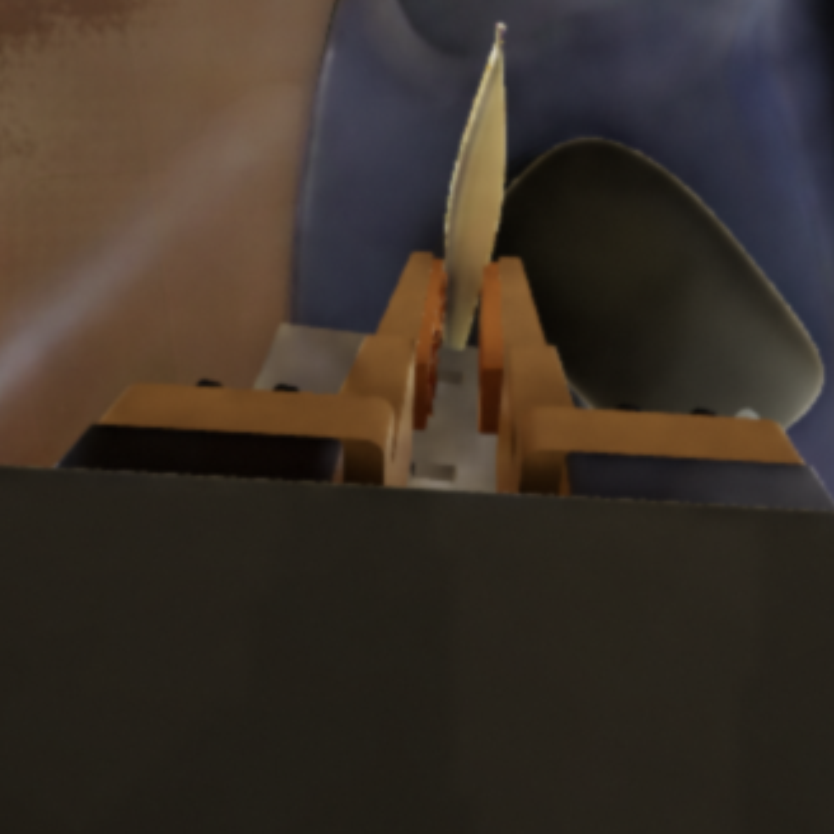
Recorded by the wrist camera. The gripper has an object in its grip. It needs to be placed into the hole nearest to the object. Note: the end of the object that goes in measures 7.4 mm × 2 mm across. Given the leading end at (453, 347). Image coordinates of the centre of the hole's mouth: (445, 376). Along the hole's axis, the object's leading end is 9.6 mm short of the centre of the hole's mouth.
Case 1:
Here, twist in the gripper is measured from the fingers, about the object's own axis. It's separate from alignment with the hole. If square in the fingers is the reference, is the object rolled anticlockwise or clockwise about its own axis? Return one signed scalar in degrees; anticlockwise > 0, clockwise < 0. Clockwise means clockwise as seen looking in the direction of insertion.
6

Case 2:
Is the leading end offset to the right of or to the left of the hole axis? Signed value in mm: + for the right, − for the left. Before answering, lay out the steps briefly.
Leading end at (453, 347), hole at (445, 376)
Gap along the axis ≈ 9.6 mm
Pushed straight in, it lands at (449, 376)
Its miss has a component of 3.9 px to the right
Scale that way ≈ 4.54 px/mm
Offset = 3.9 / 4.54 = 0.9 mm
Answer: 0.9

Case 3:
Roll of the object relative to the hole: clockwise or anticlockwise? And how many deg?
anticlockwise, 7°

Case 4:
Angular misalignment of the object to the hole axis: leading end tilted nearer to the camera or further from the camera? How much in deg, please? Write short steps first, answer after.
If it were straight, the object would be seen about 41° from end-on
It's seen about 46° from end-on
Its rear end leans 46 - 41 = 5° further from the camera, so its leading end points nearer to the camera
Answer: nearer, 5°
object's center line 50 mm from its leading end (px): (485, 133)
